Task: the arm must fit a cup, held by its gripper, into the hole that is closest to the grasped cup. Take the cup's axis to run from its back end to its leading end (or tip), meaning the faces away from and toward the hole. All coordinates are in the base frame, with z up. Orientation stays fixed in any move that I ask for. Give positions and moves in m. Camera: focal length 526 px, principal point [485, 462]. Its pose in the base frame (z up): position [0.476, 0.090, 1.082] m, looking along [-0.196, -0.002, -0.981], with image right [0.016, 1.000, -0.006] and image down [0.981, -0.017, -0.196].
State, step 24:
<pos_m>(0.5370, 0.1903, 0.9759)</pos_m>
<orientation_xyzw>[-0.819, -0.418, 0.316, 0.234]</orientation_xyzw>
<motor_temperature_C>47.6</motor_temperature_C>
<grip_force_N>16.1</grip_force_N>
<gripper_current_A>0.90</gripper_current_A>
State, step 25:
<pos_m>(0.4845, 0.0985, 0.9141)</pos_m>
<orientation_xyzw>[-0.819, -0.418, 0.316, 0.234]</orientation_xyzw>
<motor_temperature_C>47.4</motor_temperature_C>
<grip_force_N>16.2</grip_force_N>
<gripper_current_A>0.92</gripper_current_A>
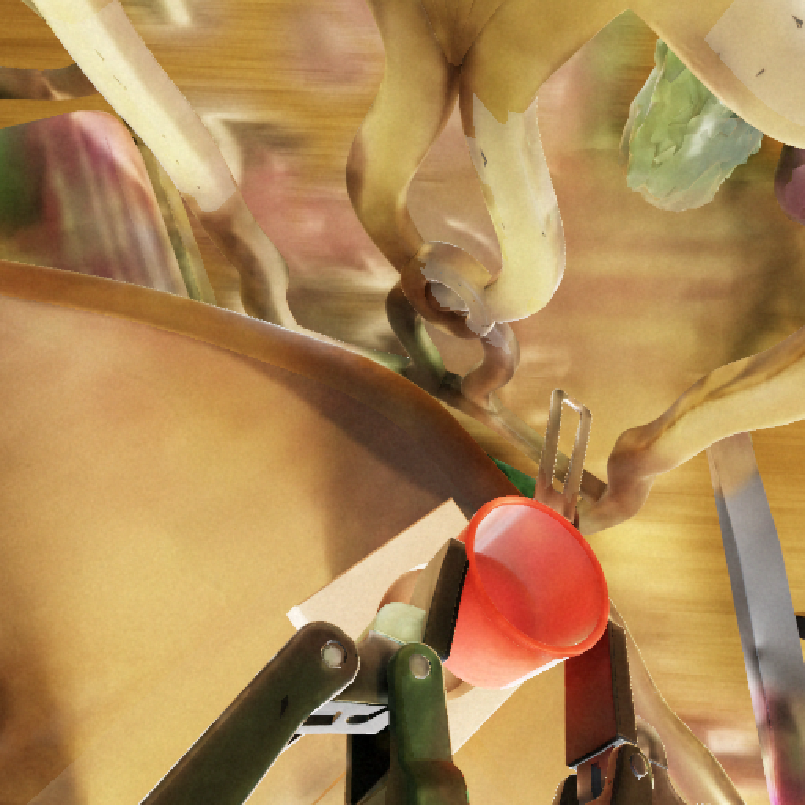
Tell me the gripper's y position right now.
0.0985
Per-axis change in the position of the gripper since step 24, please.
(-0.0525, -0.0918, -0.0618)
